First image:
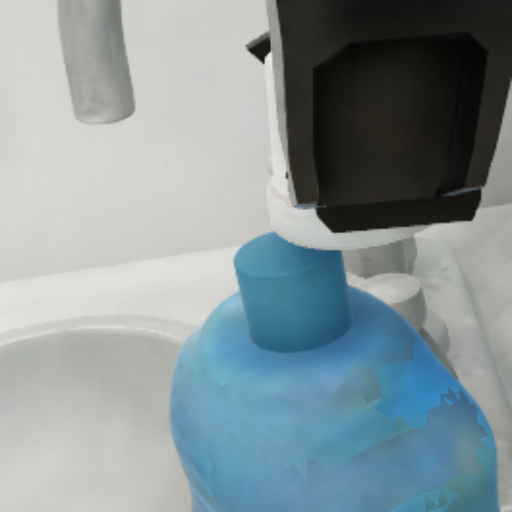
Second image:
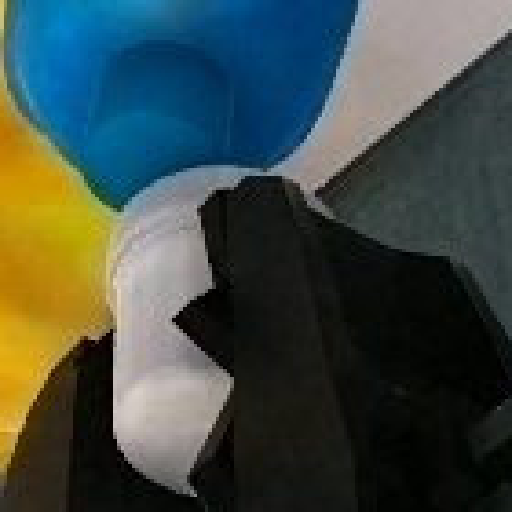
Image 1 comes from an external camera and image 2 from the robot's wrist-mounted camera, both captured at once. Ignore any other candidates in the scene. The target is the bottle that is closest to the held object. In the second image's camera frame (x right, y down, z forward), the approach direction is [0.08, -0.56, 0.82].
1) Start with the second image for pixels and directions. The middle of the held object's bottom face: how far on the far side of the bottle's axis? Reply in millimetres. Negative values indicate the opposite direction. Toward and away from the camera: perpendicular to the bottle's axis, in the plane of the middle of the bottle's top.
7
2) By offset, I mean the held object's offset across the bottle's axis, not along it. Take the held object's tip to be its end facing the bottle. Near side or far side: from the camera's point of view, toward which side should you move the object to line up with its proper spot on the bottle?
Near side
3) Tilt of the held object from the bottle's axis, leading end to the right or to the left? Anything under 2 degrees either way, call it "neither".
neither
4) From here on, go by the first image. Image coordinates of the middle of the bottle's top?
(285, 248)
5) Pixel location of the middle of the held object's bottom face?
(360, 212)
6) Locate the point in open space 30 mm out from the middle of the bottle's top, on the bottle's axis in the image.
(246, 45)
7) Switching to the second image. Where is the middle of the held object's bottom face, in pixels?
(228, 253)
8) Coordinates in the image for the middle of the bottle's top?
(152, 169)
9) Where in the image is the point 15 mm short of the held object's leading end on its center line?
(220, 362)
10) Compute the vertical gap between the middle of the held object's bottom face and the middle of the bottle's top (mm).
4
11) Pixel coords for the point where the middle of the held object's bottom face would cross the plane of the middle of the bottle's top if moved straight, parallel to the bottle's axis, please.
(231, 227)
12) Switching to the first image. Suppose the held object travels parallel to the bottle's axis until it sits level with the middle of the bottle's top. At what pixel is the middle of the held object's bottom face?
(364, 237)
